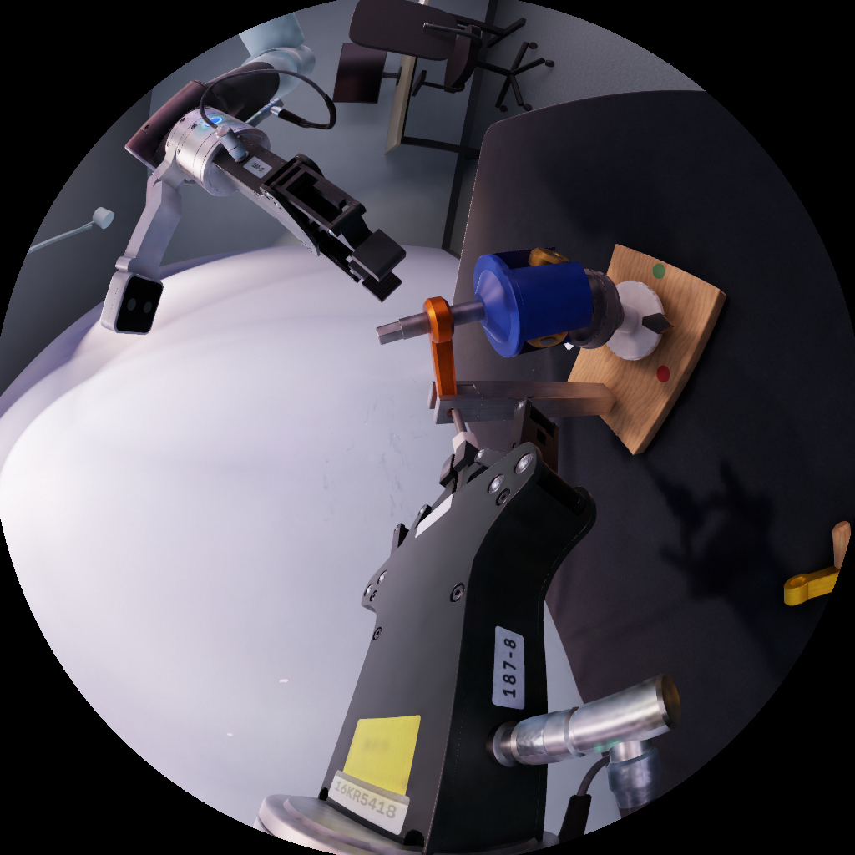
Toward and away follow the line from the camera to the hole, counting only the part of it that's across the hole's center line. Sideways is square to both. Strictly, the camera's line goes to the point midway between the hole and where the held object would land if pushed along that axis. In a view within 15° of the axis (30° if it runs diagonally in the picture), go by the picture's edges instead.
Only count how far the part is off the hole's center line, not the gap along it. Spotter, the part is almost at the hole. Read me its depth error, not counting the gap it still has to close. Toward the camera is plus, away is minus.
+2.9 mm

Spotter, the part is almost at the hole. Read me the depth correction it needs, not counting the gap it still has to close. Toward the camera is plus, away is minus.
-2.9 mm

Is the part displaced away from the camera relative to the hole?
No

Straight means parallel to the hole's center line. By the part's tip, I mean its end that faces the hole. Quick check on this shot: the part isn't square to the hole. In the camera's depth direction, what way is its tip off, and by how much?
Away from the camera, 8.2°

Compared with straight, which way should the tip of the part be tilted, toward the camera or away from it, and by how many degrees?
Toward the camera, 8.2°

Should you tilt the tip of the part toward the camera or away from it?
toward

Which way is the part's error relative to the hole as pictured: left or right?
Right

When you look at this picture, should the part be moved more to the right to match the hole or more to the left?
left

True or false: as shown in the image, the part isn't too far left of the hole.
True

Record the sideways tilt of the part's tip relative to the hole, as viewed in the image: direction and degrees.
Right, 5.8°

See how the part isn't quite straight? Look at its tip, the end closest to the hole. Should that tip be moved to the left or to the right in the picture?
Left
